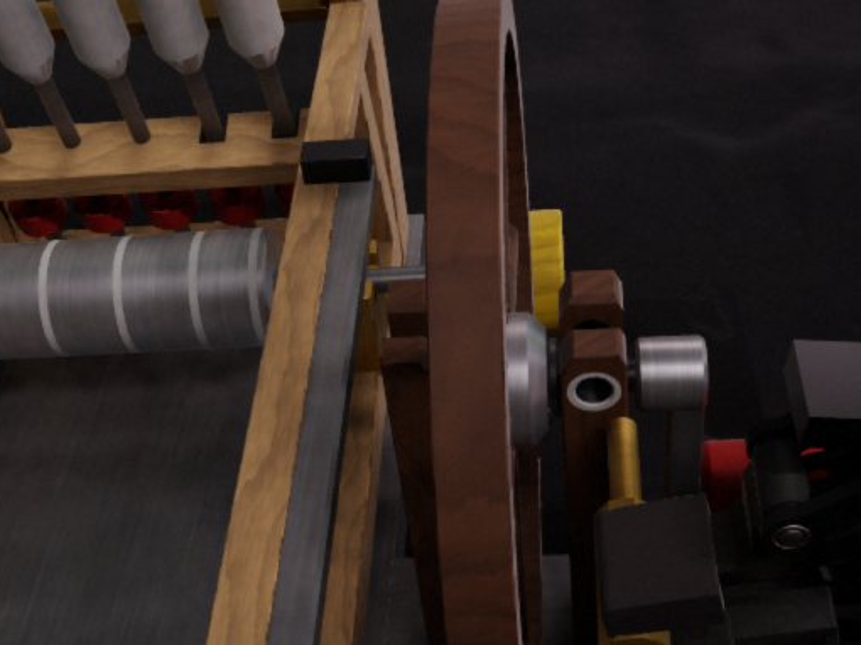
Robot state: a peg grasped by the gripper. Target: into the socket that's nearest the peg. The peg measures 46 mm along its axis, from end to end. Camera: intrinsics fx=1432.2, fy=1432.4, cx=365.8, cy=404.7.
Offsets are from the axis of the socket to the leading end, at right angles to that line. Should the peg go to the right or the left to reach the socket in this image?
The left
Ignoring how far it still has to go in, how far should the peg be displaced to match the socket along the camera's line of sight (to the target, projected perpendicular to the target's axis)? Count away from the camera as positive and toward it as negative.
-6.5 mm
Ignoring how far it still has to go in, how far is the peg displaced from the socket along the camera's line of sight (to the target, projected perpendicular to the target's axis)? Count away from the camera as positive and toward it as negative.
+6.5 mm
